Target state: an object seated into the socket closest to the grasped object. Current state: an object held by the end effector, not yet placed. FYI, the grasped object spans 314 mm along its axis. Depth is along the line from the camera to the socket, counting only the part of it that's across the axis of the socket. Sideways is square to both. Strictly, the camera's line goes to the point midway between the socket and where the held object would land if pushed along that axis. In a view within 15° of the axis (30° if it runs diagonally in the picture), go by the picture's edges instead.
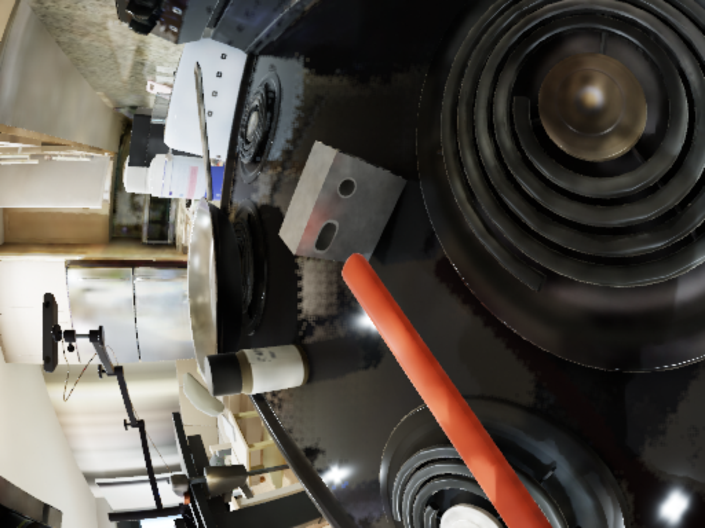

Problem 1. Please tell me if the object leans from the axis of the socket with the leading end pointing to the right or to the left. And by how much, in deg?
8° right
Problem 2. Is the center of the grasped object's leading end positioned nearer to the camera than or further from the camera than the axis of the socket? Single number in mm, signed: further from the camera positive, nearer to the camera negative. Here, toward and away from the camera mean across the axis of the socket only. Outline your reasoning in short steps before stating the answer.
Leading end at (349, 261), socket at (325, 236)
Gap along the axis ≈ 19.1 mm
Pushed straight in, it lands at (333, 245)
Its miss has a component of 11.4 px further from the camera
Scale that way ≈ 1.32 px/mm
Offset = 11.4 / 1.32 = 8.6 mm
So: 8.6
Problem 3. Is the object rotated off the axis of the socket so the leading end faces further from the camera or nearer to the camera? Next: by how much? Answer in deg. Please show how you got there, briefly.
If it were straight, the object would be seen about 45° from end-on
It's seen about 47° from end-on
Its back end leans 47 - 45 = 2° further from the camera, so its leading end points nearer to the camera
So: 2° nearer
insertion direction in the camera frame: [-0.50, -0.50, 0.70]
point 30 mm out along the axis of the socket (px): (352, 263)
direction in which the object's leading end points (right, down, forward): [-0.42, -0.61, 0.67]
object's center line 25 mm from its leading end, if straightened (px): (374, 286)
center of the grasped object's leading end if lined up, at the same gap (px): (341, 252)
